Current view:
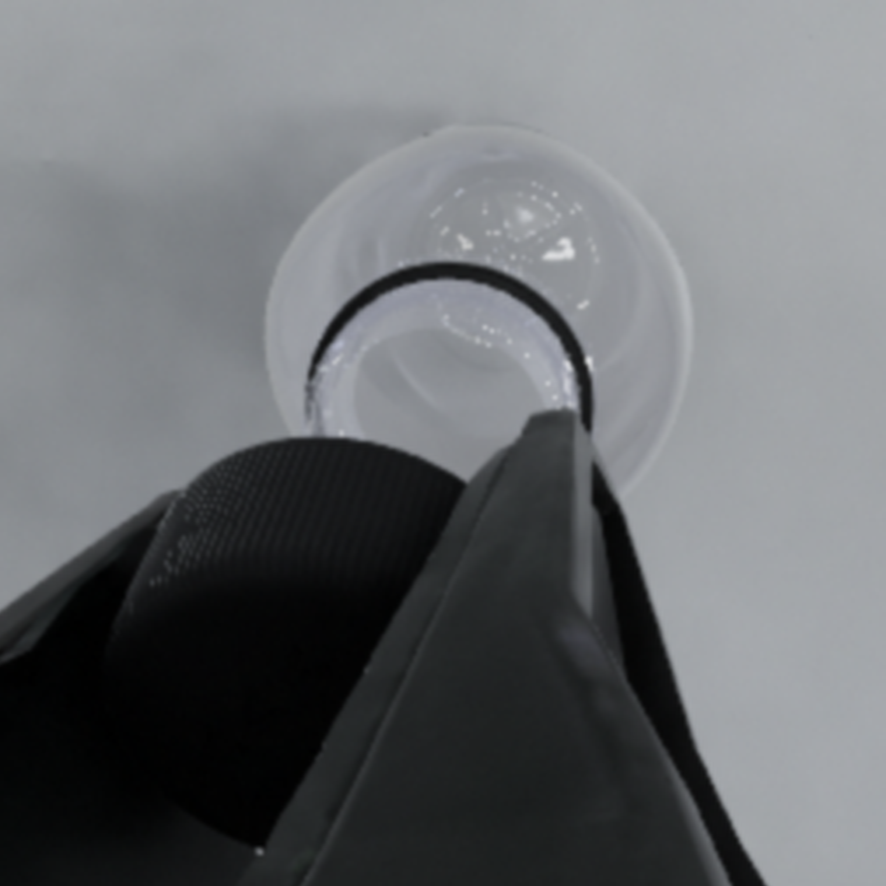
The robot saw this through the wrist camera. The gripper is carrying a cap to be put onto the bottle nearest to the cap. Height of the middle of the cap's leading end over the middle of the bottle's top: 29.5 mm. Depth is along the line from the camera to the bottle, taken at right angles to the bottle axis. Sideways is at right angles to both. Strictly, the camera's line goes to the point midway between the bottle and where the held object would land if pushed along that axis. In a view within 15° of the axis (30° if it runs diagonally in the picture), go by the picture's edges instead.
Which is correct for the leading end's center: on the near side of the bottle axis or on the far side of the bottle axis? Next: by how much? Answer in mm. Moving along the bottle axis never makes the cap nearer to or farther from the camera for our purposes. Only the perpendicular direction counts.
Far side, 6.1 mm
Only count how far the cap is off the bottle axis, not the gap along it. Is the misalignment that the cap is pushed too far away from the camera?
Yes
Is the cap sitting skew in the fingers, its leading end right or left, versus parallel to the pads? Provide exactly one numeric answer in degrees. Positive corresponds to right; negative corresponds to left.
-0.4
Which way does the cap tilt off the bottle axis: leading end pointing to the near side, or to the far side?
Near side
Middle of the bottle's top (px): [436, 440]
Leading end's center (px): [346, 602]
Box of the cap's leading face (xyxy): [156, 434, 546, 740]
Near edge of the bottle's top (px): [486, 321]
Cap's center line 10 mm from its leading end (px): [318, 696]
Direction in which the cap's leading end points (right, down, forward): [0.15, -0.58, 0.80]
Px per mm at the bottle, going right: 10.5
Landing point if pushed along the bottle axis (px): [396, 490]
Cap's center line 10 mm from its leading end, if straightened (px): [322, 657]
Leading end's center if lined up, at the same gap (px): [397, 540]
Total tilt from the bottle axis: 19.1 degrees
